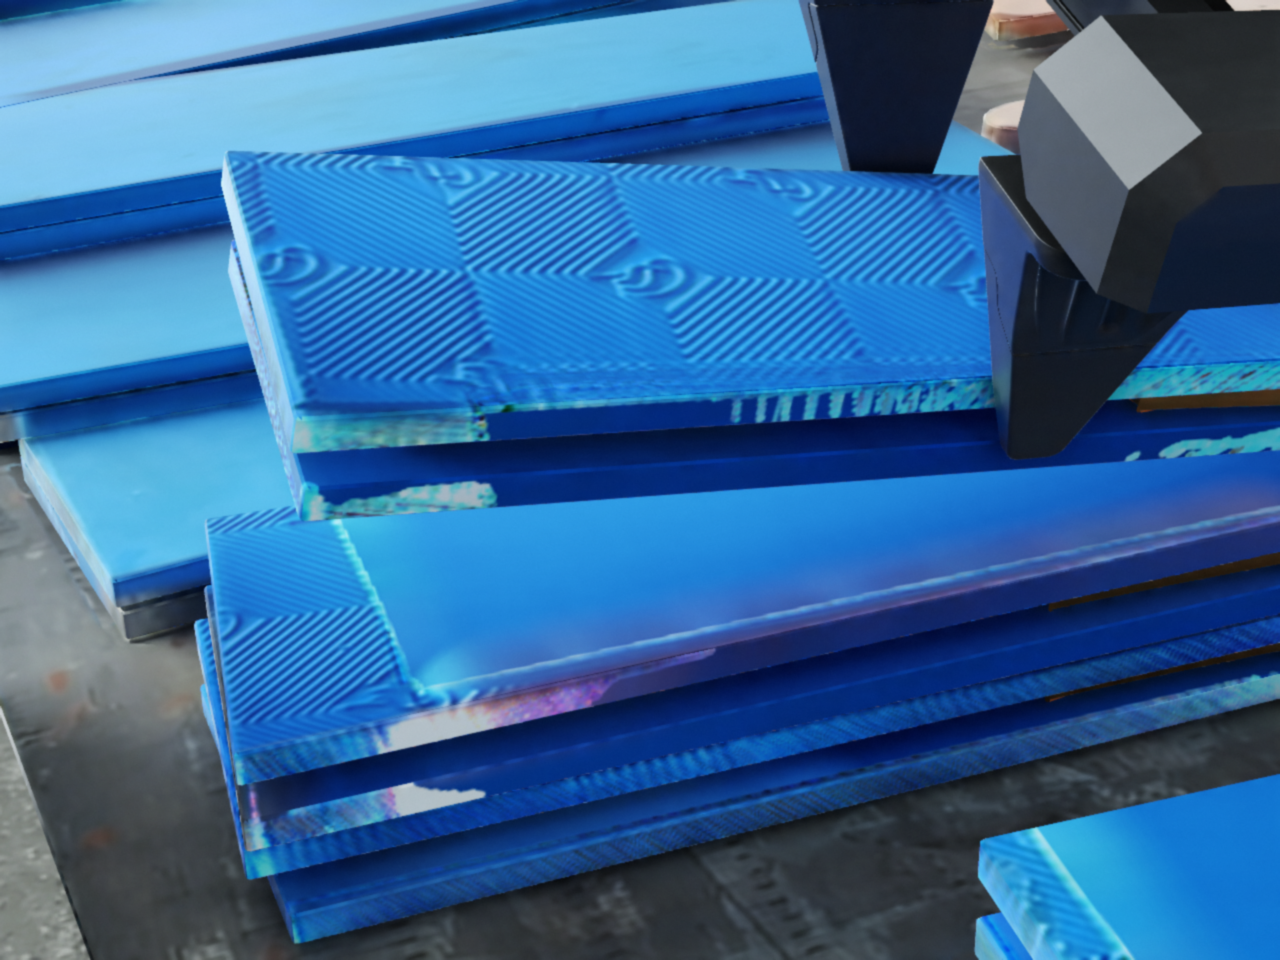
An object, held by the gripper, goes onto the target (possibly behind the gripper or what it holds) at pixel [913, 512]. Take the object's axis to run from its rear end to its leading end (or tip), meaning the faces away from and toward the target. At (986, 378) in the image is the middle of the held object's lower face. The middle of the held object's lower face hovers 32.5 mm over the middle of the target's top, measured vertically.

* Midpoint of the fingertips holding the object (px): (943, 329)
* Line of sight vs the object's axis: 58°
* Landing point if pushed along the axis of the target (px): (977, 518)
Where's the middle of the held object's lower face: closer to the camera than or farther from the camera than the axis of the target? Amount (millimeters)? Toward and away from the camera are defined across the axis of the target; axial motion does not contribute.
1.0 mm closer
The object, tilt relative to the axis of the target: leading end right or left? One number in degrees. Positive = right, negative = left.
-13
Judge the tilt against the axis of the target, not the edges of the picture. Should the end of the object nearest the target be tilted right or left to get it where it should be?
right
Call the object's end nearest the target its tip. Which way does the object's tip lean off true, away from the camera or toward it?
Away
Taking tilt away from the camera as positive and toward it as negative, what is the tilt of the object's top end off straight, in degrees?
-4°
